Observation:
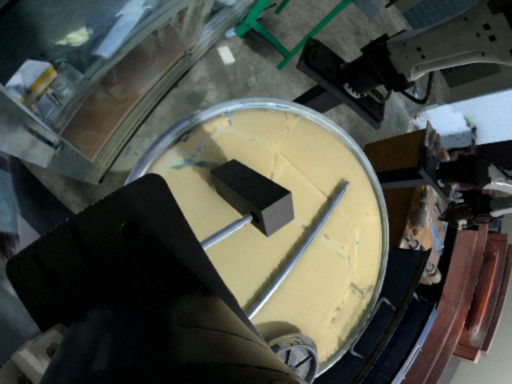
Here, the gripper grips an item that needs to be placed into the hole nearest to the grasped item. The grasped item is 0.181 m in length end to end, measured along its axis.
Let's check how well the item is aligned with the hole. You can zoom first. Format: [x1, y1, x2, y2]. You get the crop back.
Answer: [190, 170, 290, 270]
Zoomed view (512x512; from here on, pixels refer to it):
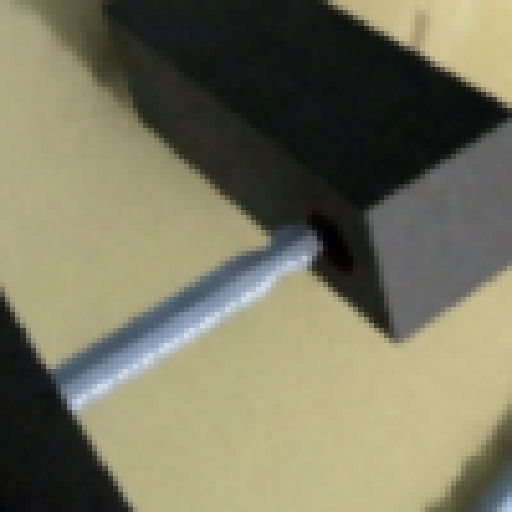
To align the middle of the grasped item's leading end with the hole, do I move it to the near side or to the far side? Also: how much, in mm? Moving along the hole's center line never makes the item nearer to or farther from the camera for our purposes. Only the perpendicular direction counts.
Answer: Can't tell exactly from this view: somewhere between 4.0 mm to the near side and 6.0 mm to the far side. I'd look again from closer, or from another side.
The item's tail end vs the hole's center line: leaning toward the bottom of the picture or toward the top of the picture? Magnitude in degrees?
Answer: 0°
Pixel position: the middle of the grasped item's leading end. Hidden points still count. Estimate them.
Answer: x=310, y=237
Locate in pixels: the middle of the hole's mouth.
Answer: x=330, y=242
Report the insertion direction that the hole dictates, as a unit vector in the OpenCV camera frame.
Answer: [0.80, -0.47, 0.38]
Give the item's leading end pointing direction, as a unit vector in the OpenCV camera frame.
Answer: [0.79, -0.47, 0.39]
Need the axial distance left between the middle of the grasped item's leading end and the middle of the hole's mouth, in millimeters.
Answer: 3.1 mm
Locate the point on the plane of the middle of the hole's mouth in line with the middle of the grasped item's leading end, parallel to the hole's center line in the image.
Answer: x=327, y=226
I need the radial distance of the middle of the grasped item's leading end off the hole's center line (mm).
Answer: 3.5 mm
